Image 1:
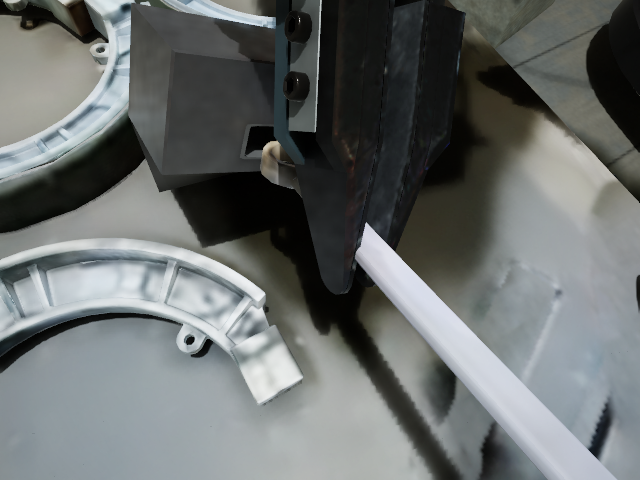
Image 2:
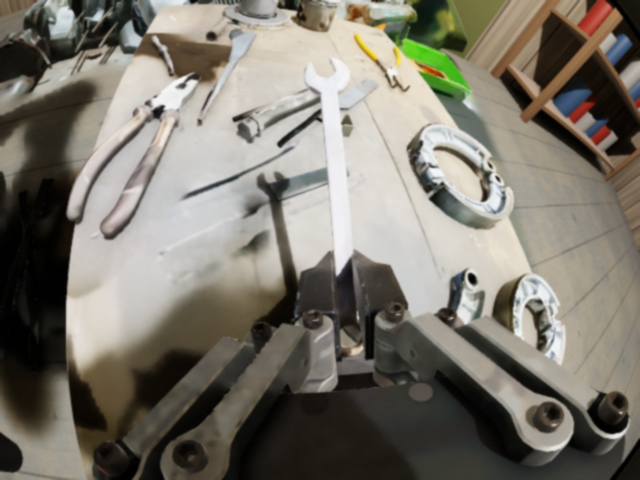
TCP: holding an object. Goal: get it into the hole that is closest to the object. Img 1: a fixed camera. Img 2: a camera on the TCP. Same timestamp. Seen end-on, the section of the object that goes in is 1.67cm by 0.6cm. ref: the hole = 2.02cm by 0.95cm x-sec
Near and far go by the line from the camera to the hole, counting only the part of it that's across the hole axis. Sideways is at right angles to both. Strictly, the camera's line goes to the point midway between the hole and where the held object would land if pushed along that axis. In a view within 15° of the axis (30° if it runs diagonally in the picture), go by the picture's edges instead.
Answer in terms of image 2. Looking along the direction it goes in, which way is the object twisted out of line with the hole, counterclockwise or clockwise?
It's twisted 3° counterclockwise out of line.

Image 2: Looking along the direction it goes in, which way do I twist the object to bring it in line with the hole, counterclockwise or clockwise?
Twist it 3° clockwise.

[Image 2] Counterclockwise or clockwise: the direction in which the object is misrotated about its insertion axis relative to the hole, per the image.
counterclockwise

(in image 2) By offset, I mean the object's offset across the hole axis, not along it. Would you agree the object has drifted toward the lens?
No

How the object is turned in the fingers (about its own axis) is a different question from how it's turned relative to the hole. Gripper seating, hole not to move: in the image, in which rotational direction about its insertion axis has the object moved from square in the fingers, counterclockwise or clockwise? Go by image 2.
Counterclockwise

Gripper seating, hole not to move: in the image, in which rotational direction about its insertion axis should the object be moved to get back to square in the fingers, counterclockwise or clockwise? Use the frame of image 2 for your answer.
Clockwise
